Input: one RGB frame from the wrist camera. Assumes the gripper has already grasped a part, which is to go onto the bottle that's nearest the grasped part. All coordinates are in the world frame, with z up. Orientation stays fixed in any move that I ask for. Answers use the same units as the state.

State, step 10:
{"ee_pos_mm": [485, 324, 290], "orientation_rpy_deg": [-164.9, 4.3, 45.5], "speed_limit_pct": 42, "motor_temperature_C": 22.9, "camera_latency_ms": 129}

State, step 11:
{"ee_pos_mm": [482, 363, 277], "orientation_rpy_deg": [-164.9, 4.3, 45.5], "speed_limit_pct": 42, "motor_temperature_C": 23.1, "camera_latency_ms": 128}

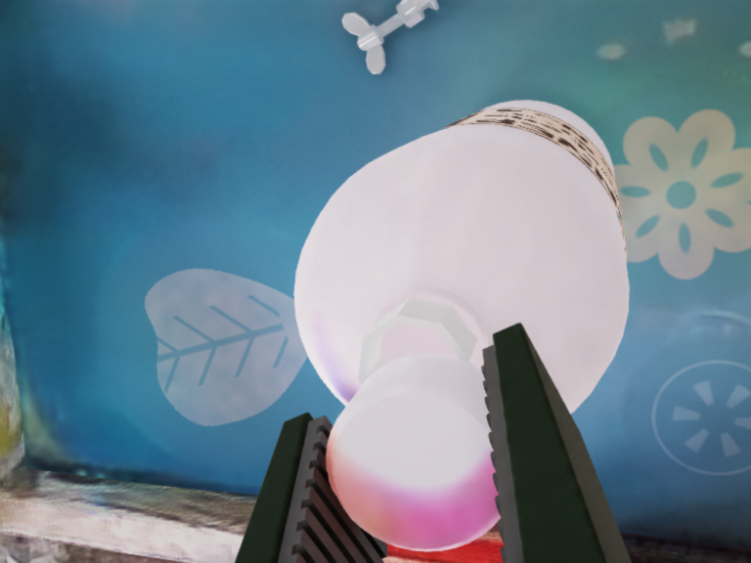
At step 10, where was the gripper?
[485, 324, 290]
